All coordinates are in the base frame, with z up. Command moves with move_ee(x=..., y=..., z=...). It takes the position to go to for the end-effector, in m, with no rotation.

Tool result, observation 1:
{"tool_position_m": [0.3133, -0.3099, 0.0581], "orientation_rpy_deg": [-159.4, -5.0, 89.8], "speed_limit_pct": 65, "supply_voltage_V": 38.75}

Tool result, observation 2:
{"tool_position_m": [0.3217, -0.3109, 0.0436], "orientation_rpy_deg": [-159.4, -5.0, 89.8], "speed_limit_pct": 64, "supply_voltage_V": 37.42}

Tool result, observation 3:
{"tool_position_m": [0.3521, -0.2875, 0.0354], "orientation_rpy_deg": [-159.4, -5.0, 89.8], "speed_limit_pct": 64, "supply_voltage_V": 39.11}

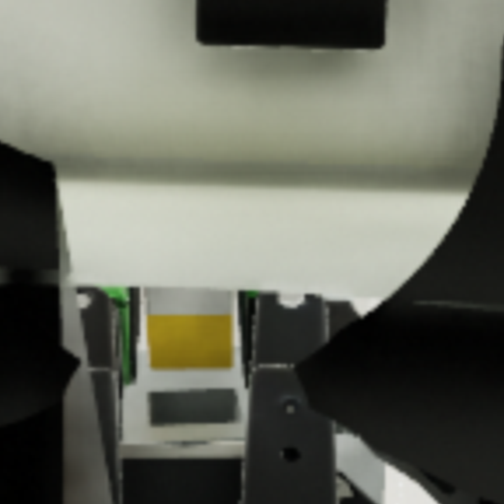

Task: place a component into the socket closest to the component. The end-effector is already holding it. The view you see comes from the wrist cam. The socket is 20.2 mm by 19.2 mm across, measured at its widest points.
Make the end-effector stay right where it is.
move_ee(x=0.3521, y=-0.2875, z=0.0354)
